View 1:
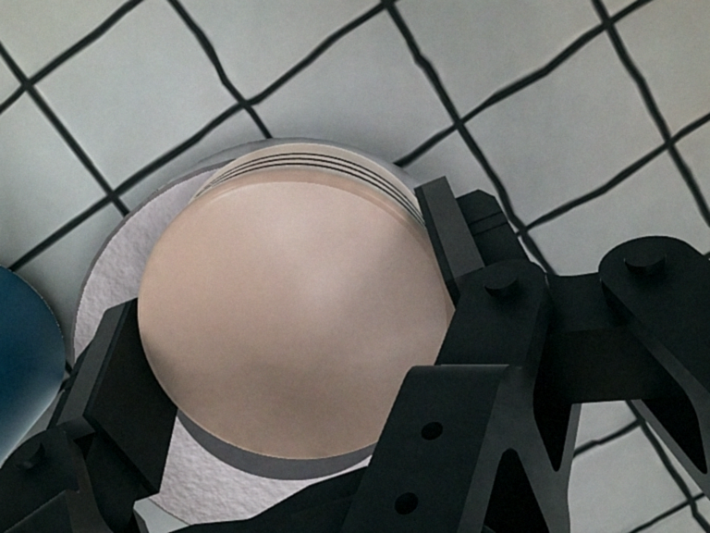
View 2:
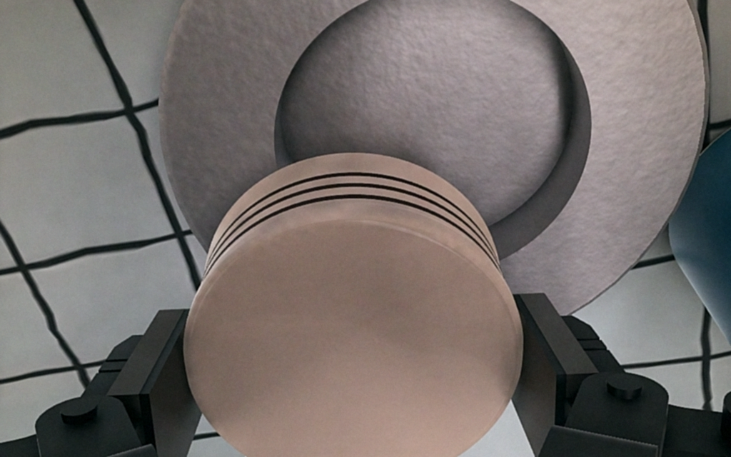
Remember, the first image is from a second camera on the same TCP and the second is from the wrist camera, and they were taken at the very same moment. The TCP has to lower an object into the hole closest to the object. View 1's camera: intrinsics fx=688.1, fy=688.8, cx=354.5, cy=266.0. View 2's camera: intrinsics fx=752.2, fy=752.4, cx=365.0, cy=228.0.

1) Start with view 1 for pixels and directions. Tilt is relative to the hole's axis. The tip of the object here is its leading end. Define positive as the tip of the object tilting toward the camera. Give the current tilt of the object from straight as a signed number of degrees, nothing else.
3
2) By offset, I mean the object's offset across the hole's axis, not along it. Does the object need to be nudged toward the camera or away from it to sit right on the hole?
Away from it
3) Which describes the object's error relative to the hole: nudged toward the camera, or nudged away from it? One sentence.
It's nudged toward the camera.
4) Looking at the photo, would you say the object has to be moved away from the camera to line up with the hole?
Yes
